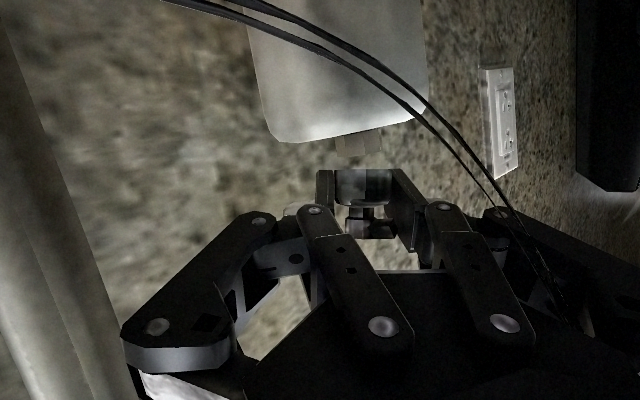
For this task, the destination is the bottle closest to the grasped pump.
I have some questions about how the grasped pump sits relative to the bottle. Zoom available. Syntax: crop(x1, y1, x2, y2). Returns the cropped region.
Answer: crop(320, 140, 460, 280)
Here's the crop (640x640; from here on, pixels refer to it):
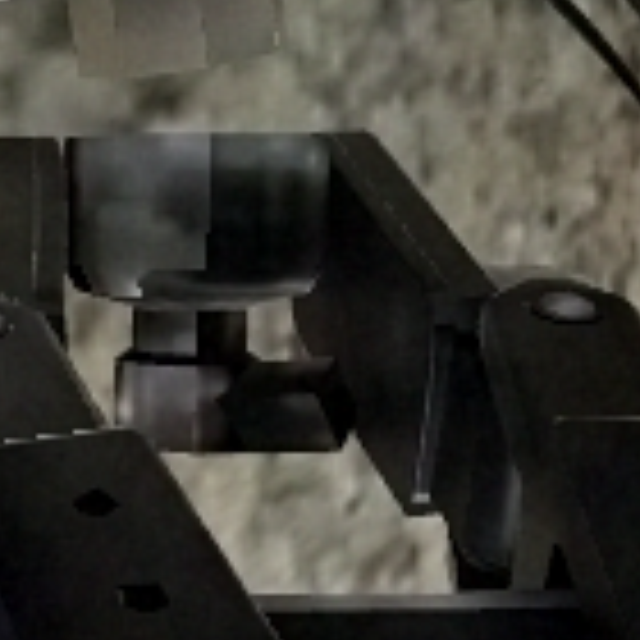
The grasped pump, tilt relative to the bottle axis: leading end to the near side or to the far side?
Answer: Far side
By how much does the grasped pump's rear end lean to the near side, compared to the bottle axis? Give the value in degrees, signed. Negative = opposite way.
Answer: 9
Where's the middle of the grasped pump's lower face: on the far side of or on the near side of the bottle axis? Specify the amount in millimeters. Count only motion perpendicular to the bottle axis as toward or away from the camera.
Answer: Unclear from this view: probably between 7.0 mm to the near side and 9.0 mm to the far side. A closer look or another angle would help.
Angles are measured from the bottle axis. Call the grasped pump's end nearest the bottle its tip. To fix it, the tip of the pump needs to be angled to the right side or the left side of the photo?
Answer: It needs to be angled to the left side.
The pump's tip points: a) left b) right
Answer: b
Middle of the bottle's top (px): (184, 59)
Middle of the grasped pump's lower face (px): (195, 131)
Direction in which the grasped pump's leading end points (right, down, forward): [0.03, -1.00, -0.08]
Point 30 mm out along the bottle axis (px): (226, 366)
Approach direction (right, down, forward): [-0.16, -0.96, -0.22]
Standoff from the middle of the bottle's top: 7.6 mm
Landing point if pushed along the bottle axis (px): (184, 54)
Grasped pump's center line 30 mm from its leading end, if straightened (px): (236, 424)
